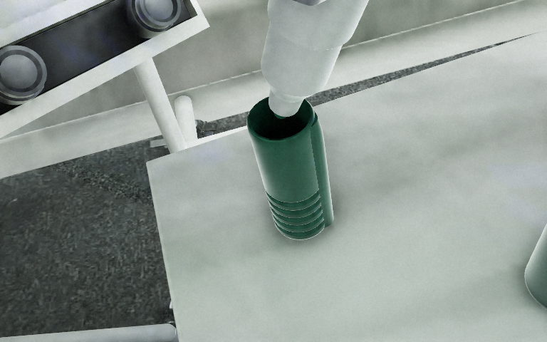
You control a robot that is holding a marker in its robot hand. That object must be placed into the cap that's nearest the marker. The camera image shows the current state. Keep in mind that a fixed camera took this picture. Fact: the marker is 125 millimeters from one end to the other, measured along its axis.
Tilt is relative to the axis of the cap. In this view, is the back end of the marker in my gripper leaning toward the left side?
No
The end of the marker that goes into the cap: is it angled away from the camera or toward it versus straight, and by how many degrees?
Away from the camera, 11°
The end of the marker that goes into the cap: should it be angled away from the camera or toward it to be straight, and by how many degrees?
Toward the camera, 11°
